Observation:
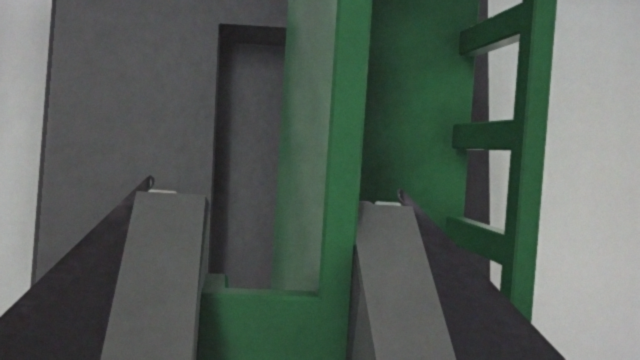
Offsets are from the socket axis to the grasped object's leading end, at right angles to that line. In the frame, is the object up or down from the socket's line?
It's up from the line in the frame.

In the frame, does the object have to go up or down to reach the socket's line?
It has to go down in the frame.

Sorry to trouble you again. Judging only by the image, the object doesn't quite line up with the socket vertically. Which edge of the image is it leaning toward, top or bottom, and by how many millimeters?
Top, 8.6 mm

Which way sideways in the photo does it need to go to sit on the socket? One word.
left

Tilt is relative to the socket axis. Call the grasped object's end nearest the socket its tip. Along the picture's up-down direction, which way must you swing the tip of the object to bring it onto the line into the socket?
Downward
